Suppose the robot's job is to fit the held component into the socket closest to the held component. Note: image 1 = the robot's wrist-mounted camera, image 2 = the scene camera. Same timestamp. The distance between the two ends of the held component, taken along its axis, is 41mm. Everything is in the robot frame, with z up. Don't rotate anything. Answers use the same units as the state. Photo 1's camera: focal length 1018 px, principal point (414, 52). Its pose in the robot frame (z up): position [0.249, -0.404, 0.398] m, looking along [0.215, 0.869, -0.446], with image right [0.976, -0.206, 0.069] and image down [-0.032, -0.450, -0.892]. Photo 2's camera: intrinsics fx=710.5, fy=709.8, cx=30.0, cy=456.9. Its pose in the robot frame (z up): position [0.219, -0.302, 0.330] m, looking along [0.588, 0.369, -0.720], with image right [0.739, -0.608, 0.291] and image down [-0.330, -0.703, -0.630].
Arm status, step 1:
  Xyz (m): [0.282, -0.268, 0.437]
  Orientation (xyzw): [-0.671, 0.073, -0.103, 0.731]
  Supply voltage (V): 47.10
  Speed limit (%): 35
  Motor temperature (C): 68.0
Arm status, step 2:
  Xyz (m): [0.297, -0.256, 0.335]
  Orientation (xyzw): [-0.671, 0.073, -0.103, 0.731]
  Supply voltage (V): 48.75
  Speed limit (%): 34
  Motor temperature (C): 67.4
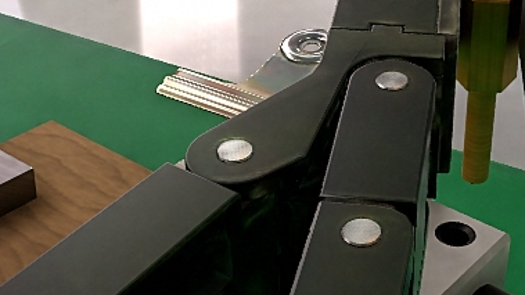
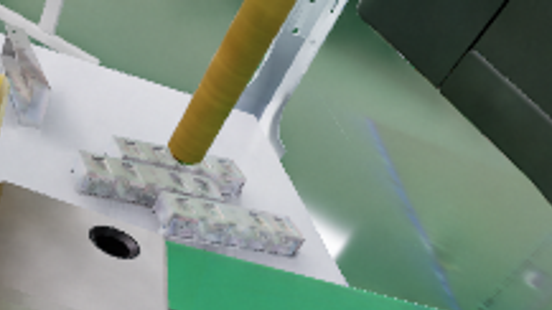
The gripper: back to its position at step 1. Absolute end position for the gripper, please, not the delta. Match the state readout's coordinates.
[0.282, -0.268, 0.437]

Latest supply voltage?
48.75 V

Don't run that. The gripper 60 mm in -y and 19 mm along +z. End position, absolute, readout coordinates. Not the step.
[0.297, -0.316, 0.354]
